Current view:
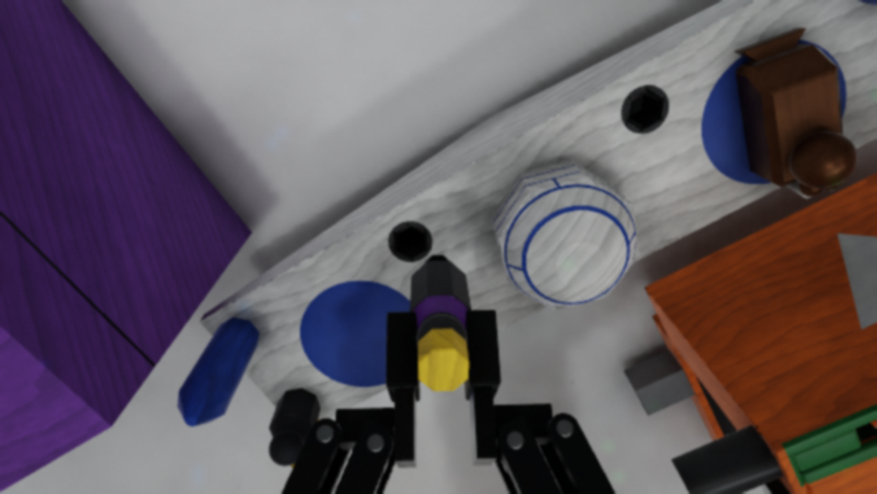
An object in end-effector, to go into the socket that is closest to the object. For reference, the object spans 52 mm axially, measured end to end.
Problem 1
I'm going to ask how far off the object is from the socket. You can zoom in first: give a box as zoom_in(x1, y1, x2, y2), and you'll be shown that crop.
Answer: zoom_in(370, 190, 520, 340)
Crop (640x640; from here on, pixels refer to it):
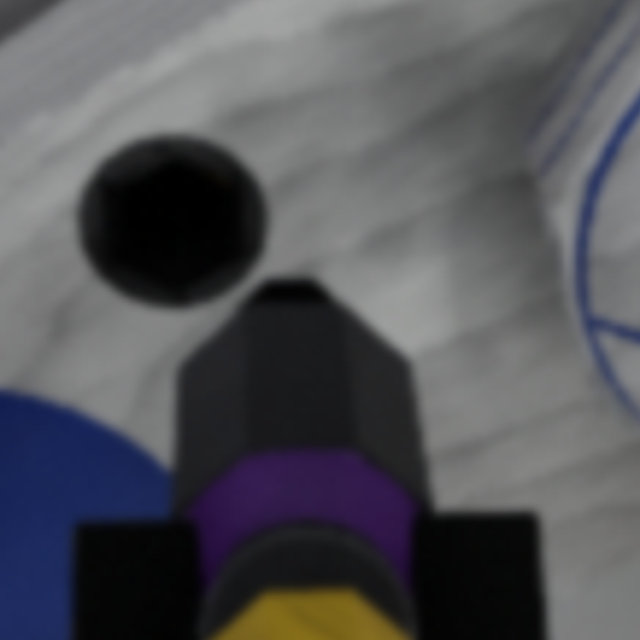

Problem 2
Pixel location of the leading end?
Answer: (289, 313)

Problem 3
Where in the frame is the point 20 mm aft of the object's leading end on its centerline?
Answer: (297, 454)

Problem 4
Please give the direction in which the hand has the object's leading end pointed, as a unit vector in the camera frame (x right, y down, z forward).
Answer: [-0.02, -0.38, 0.92]

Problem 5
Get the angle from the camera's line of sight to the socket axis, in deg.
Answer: 23

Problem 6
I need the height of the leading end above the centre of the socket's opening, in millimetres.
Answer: 20.4

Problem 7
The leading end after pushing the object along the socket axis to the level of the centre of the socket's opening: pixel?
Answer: (281, 196)

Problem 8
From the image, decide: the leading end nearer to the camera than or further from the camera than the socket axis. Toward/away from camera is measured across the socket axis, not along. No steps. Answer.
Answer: Nearer

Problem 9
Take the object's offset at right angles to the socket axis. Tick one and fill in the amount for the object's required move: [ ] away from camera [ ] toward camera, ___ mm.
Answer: Away from camera, 2.0 mm

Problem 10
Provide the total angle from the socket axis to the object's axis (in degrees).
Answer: 1
